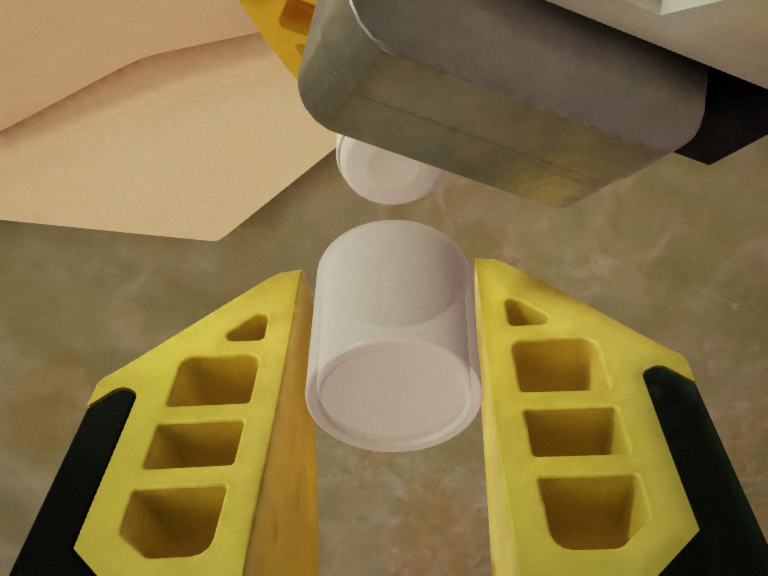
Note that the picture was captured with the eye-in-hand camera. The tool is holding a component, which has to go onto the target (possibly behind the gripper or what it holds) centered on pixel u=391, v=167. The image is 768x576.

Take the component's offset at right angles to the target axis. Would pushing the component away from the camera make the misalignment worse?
No

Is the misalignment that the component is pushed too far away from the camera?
No

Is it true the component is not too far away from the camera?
Yes
